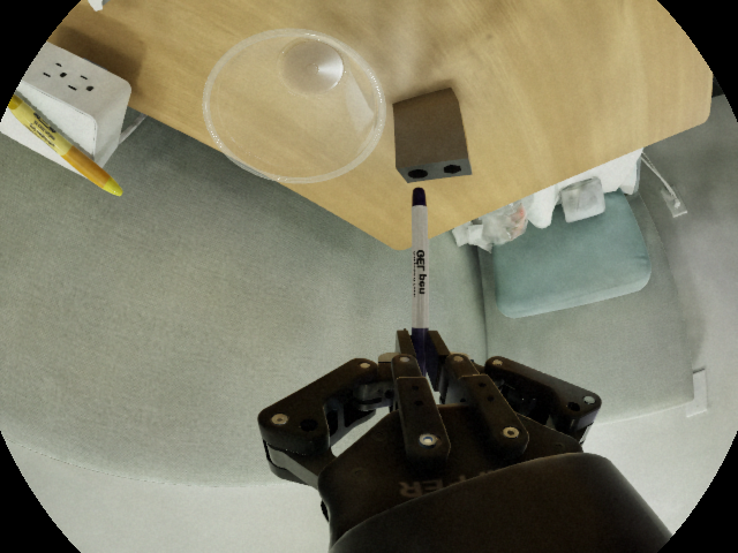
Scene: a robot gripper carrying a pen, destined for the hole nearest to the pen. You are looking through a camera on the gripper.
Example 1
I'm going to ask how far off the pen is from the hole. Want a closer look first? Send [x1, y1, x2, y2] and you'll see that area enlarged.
[360, 140, 480, 260]
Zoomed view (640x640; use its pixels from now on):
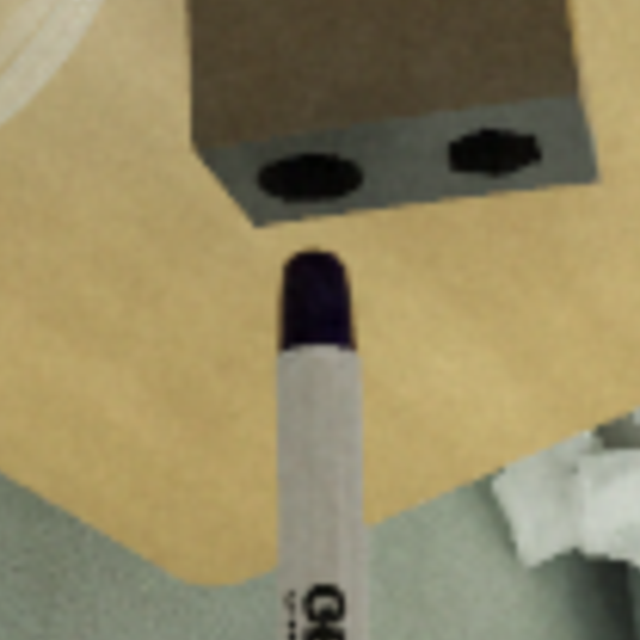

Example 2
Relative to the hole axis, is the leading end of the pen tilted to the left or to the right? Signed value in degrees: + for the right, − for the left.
1

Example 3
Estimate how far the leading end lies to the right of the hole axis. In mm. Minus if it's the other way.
0

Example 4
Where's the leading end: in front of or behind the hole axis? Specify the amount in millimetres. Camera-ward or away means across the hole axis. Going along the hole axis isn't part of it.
in front, 3 mm

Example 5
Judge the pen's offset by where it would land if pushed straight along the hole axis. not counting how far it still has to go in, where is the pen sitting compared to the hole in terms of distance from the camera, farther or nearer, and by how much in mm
nearer, 3 mm
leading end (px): (313, 254)
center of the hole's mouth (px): (310, 178)
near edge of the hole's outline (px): (308, 153)
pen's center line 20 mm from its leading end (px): (318, 403)
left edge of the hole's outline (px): (256, 181)
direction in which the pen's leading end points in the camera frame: [0.02, -0.99, 0.11]
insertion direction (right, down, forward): [0.01, -0.99, 0.10]
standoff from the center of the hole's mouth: 12 mm
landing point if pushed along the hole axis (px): (308, 168)
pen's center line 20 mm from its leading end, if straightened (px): (320, 403)
